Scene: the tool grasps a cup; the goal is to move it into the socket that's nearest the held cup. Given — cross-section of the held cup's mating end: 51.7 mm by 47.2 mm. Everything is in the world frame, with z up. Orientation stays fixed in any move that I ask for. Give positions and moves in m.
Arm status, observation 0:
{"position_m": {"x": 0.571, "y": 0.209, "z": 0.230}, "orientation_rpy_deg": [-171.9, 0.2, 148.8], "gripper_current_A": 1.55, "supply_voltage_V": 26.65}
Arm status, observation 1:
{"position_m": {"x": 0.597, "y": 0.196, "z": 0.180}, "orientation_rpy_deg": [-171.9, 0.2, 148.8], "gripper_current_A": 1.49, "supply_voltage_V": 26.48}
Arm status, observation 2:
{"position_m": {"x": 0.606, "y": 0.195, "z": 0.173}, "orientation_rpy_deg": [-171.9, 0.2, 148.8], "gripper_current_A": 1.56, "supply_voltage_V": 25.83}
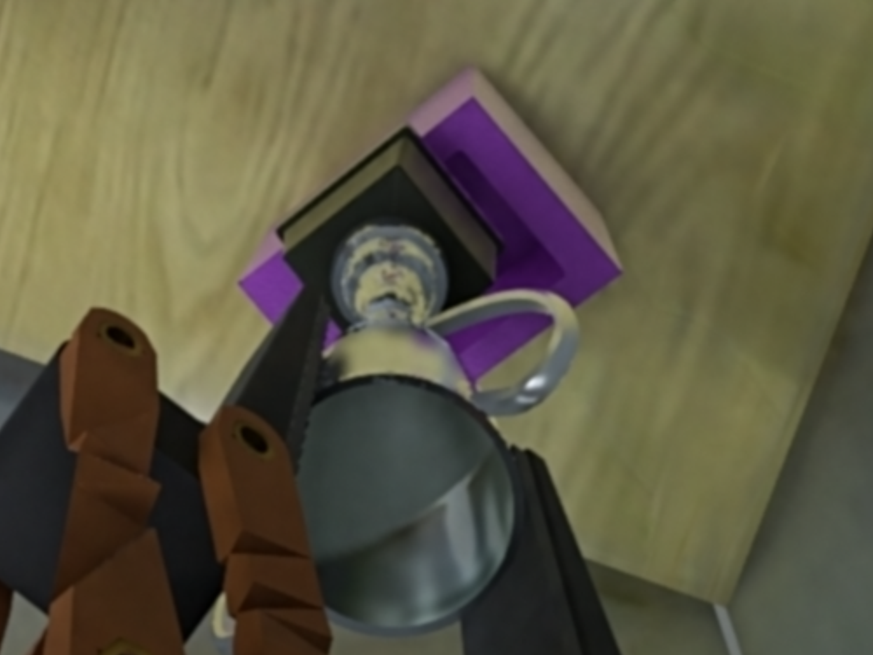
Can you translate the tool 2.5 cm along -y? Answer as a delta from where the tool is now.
{"x": 0.000, "y": -0.025, "z": 0.000}
